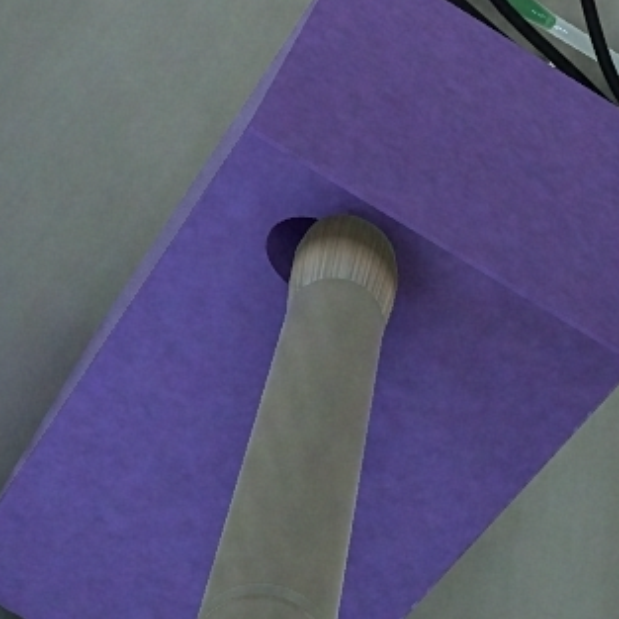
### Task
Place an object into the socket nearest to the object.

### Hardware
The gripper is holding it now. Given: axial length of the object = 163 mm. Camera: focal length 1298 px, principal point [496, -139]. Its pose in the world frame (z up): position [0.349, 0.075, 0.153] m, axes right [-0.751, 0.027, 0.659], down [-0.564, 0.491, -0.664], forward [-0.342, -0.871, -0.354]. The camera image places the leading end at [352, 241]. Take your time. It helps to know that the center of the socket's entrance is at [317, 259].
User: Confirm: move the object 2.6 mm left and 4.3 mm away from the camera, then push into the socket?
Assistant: Not yet. Swing the object's tail end 4 deg left and 9 deg away from the camera, pivoting on its leading end. Then make that move, and slide it straight in.
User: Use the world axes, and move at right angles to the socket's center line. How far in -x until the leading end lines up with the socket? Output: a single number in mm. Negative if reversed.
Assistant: -0.8
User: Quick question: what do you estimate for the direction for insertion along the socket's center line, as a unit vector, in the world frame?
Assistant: [-0.21, -0.98, 0.00]
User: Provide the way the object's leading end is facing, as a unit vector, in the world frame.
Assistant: [-0.20, -0.96, -0.17]
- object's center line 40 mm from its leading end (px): [281, 557]
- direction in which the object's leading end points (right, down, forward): [0.01, -0.25, 0.97]
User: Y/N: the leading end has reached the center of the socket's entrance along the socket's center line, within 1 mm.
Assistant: yes
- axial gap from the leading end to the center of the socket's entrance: 0.9 mm
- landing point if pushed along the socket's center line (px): [354, 236]
